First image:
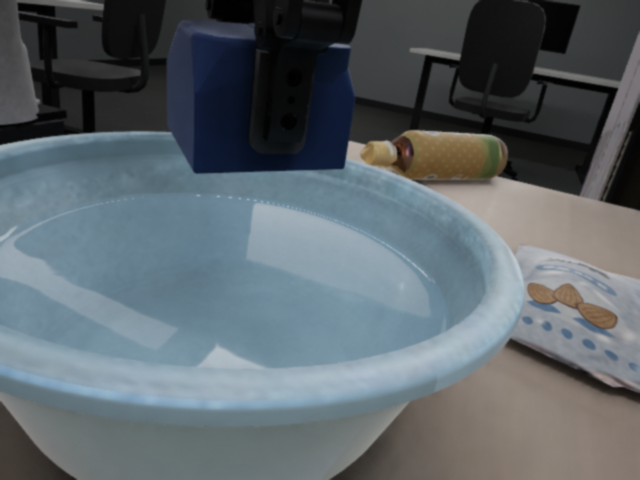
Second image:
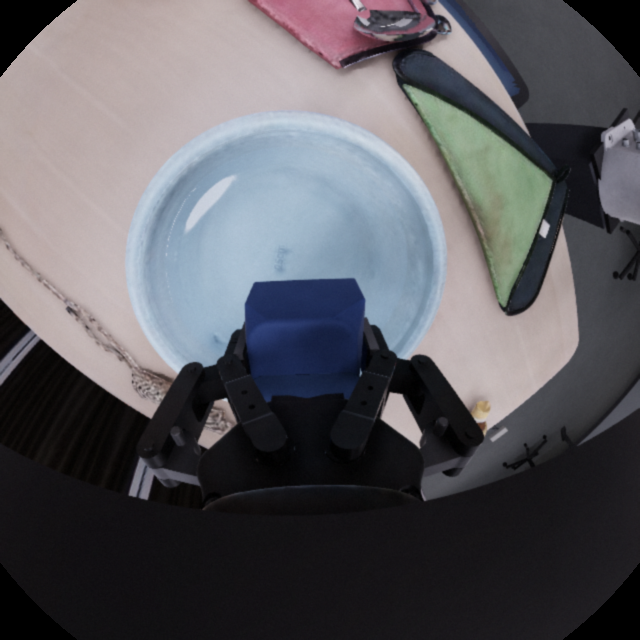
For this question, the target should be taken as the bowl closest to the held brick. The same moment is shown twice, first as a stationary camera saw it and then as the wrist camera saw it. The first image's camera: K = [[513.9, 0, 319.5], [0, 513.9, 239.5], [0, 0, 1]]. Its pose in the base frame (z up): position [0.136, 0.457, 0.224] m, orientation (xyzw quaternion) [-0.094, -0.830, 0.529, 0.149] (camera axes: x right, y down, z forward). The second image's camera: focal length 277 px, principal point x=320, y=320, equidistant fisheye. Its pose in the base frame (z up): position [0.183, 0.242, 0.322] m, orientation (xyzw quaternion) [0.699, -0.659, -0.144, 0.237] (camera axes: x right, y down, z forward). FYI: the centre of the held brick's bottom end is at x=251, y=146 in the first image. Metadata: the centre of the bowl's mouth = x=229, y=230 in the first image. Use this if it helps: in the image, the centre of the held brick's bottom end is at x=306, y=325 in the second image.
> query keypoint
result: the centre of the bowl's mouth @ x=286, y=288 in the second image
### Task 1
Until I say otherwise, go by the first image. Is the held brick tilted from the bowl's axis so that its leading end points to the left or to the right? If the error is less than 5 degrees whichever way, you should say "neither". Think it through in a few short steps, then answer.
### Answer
Leading end at x=251, y=146
10 mm back along its center line: x=253, y=125
If it were straight, that would be at x=253, y=125
The difference has a component of 0.7 px to the left
At about 2.21 px/mm, that's 0.7 / 2.21 = 0.3 mm
Its tail end leans asin(0.3 / 10) = 2° that way, so its leading end points to the right
=> neither
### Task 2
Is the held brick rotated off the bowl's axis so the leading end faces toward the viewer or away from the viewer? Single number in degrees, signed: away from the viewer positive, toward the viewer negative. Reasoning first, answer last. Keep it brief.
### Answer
If it were straight, the held brick would be seen about 76° from end-on
It's seen about 72° from end-on
Its tail end leans 76 - 72 = 4° toward the viewer, so its leading end points away from the viewer
=> 4
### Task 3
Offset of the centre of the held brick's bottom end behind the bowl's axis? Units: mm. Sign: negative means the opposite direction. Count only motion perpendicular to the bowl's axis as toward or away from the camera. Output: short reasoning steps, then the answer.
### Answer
The first image: leading end at x=251, y=146, bowl at x=229, y=230
The second image: leading end at x=306, y=325, bowl at x=286, y=288
Let g be the gap along the axis, d the offset away from the first image's camera, and s the offset to the right in the first image
s ≈ 6.7 mm
In the first image it looks 39.5 mm out along the axis: 0.92 g + 0.4 d - 0.01 s = 39.5
In the second image it looks 13.1 mm across the axis (right is positive): 0.97 d - 0.25 s = 13.1
Solving: g = 36.4 mm, d = 15.2 mm
=> 15.2
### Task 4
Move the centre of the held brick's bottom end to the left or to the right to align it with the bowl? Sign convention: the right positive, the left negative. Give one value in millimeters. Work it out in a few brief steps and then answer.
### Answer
Leading end at x=251, y=146, bowl at x=229, y=230
Gap along the axis ≈ 36.5 mm
Pushed straight in, it lands at x=244, y=219
Its miss has a component of 14.2 px to the right
Scale that way ≈ 2.12 px/mm
Offset = 14.2 / 2.12 = 6.7 mm
=> -6.7
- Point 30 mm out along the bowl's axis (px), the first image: x=234, y=167
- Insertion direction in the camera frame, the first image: [-0.15, 0.91, 0.40]
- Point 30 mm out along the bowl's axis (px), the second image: x=286, y=307
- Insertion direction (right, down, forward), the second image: [-0.11, -0.52, 0.85]
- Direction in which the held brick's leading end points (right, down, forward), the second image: [-0.06, -0.48, 0.87]
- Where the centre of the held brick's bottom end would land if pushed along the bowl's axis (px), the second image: x=303, y=300
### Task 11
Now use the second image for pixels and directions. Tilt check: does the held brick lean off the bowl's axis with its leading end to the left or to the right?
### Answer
Right
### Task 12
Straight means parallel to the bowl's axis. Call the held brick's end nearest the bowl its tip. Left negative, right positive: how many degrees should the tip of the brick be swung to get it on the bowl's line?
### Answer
-3°
